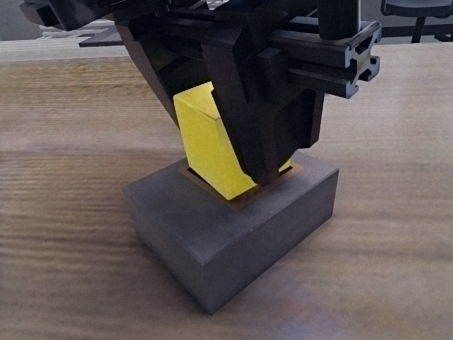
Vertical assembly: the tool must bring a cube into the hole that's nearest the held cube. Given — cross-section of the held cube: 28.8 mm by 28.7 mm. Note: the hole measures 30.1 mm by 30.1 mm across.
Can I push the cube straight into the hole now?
No. Tilt the cube's top 4 degrees right, pivoting on its lower end. Turn it 7 degrees counterclockwise, as seen from its top. Shift the cube 0.6 mm to the far side. Then slide it straight in.
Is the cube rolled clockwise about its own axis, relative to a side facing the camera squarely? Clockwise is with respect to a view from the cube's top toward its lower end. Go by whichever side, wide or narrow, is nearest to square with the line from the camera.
no
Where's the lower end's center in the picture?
[237, 166]
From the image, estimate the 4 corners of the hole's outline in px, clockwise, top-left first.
[185, 169], [241, 142], [293, 167], [236, 203]
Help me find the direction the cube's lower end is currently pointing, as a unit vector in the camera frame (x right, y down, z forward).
[0.13, 0.80, 0.58]
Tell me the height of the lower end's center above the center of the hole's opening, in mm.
1.2
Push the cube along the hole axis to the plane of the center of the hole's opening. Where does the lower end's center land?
[238, 169]
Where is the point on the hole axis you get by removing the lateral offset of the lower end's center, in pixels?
[238, 165]
